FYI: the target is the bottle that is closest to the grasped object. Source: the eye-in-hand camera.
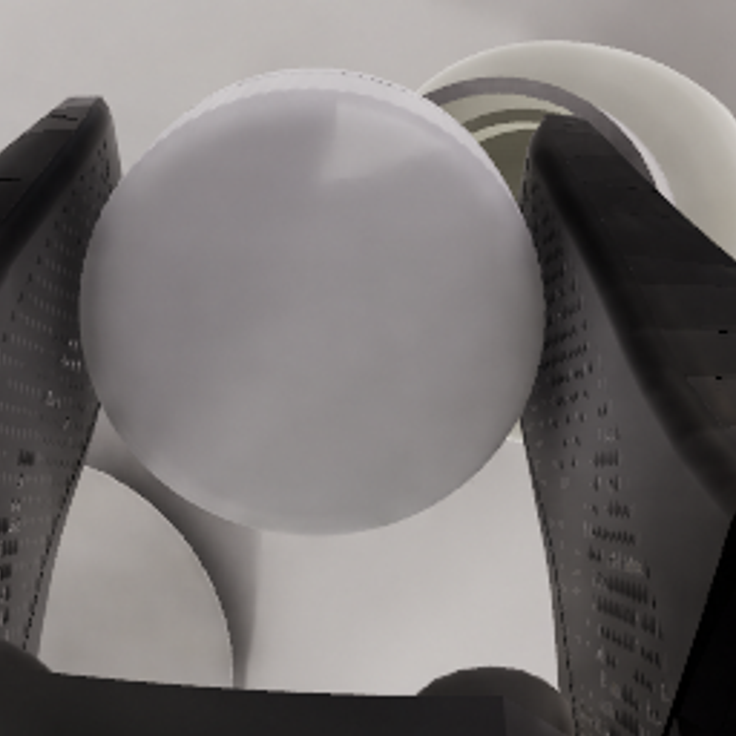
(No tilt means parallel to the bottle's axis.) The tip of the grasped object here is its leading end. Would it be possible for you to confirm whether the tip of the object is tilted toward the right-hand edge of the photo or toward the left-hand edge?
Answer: It is tilted toward the left-hand edge.

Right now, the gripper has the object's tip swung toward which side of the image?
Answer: Left

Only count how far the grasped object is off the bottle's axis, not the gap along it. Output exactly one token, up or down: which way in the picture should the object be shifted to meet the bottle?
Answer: up

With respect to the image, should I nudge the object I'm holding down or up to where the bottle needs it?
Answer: up

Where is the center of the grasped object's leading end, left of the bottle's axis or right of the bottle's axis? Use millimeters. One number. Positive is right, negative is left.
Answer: -15.3

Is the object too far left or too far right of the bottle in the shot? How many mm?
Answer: Left, 15.3 mm

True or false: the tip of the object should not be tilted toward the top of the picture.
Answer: True
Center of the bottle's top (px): (495, 246)
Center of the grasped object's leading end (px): (316, 275)
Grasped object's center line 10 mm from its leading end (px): (313, 303)
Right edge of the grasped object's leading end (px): (524, 262)
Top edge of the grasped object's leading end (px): (316, 67)
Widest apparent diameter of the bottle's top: 342 px
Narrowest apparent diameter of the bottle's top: 335 px
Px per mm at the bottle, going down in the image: 10.3
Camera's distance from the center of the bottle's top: 12.5 cm

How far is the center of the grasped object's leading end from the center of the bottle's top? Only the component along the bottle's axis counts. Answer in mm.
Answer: Hard to tell from nearly end-on: roughly 2 to 16 mm. A side view would help.
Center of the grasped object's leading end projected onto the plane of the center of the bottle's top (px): (344, 273)
